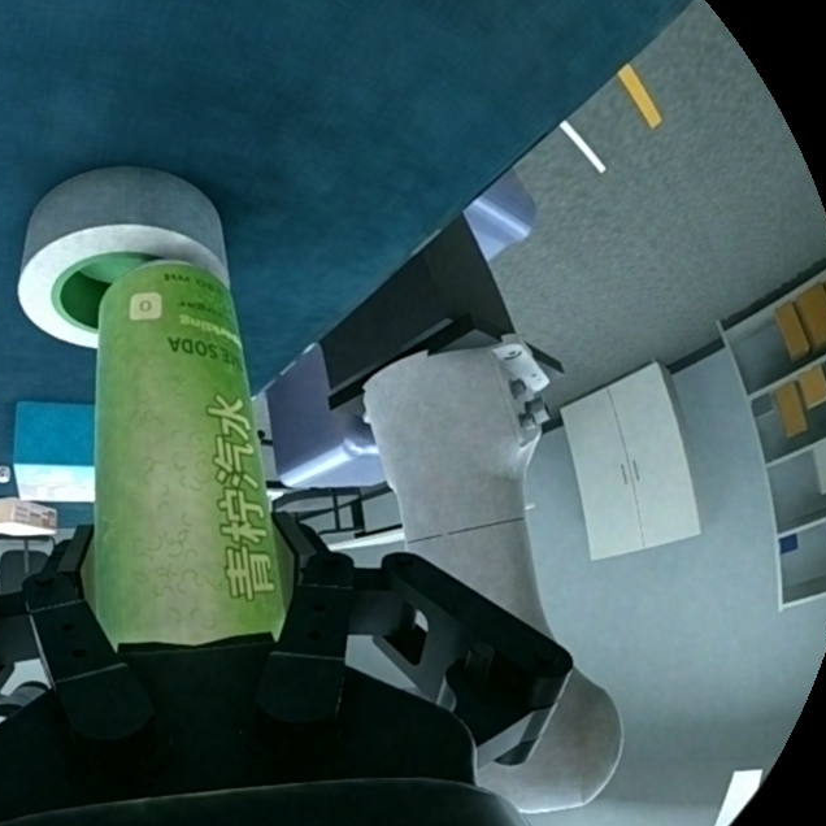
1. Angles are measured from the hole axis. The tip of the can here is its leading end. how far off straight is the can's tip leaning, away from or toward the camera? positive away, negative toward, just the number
+10.0°
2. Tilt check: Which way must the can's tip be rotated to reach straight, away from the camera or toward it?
The tip must be rotated 10.0° toward the camera.
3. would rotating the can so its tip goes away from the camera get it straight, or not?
no
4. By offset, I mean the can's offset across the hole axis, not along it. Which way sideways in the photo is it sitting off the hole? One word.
right
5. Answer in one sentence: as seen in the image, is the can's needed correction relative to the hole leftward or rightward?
Its needed correction is leftward.
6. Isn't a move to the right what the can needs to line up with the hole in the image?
No
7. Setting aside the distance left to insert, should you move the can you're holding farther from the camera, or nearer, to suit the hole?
Farther
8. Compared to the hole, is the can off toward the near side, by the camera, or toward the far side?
Toward the near side, 7 mm.
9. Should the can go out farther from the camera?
Yes
